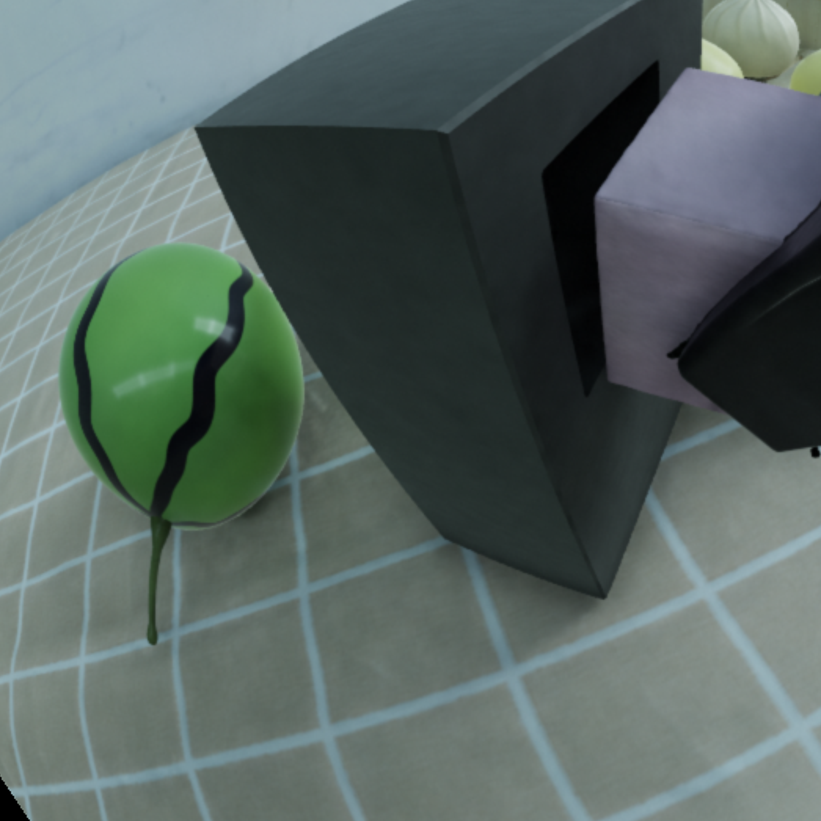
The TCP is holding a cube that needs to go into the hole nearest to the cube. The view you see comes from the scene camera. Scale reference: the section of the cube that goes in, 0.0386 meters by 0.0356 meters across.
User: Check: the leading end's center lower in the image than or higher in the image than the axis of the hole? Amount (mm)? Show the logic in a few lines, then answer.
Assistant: Leading end at (640, 224), hole at (620, 225)
Gap along the axis ≈ 2.2 mm
Pushed straight in, it lands at (627, 221)
Its miss has a component of 5.2 px up in the image
Scale that way ≈ 6.53 px/mm
Offset = 5.2 / 6.53 = 0.8 mm
Final answer: 0.8 mm higher

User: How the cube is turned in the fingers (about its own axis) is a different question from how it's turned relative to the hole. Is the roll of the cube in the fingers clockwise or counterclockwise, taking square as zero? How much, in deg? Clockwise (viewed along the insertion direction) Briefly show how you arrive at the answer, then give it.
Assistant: Across its leading end, its midline runs from (640, 117) to (642, 305)
Square in the fingers, that would run from (647, 109) to (637, 315)
So it's rolled about 8° counterclockwise
Final answer: 8° counterclockwise

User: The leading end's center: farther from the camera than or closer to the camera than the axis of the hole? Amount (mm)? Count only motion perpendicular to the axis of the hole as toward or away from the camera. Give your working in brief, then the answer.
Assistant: Leading end at (640, 224), hole at (620, 225)
Gap along the axis ≈ 2.2 mm
Pushed straight in, it lands at (627, 221)
Its miss has a component of 6.7 px farther from the camera
Scale that way ≈ 2.26 px/mm
Offset = 6.7 / 2.26 = 3.0 mm
Final answer: 3.0 mm farther

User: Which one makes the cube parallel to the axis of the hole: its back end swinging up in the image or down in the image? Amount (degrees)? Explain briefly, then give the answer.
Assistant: Leading end at (640, 224)
10 mm back along its center line: (703, 238)
If it were straight, that would be at (703, 235)
The difference has a component of 3.3 px down in the image
At about 6.62 px/mm, that's 3.3 / 6.62 = 0.5 mm
Its back end leans asin(0.5 / 10) = 3° that way, so its leading end points up in the image
Final answer: 3° up

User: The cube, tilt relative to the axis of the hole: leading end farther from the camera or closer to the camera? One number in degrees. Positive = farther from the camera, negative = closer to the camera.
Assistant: -3

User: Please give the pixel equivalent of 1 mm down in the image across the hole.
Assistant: 6.6
